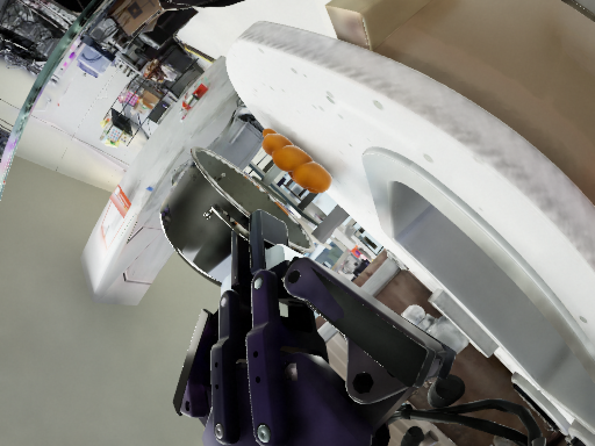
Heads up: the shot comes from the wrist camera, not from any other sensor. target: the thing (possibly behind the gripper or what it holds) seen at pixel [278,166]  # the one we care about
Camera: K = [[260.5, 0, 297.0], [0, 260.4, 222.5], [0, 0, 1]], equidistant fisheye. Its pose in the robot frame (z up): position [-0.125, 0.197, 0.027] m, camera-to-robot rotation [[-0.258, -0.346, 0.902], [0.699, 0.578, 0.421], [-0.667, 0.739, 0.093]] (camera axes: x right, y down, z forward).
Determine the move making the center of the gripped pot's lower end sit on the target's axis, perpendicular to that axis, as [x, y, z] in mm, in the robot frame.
[0.5, -1.5, 0.0]
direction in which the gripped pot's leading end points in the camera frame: [0.66, -0.73, -0.15]
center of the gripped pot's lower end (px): [256, 195]
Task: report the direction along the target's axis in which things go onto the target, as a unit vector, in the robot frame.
[0.00, 0.00, -1.00]
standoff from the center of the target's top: 0.0298 m
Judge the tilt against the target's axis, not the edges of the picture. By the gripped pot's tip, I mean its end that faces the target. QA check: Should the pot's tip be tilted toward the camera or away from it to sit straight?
The tip should be tilted 3° away from the camera.
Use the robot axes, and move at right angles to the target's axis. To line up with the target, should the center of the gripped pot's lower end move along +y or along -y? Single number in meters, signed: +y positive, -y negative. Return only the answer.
-0.0015
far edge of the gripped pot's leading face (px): [263, 187]
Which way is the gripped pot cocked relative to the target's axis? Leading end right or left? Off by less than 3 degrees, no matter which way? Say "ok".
ok
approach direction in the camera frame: [0.67, -0.74, -0.09]
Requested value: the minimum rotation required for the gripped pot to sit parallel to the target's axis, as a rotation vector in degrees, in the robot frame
[1, -3, 0]
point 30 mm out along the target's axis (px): [254, 194]
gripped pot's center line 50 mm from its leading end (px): [220, 238]
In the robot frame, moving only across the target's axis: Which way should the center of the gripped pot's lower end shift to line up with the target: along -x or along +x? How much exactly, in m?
Hard to tell from this view: probably between 0.0130 m -x and 0.0040 m +x. I'd look again from closer, or from another side.
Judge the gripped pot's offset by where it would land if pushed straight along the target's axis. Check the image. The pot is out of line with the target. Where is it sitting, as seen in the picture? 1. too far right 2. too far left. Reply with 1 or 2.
1
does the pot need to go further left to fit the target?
yes
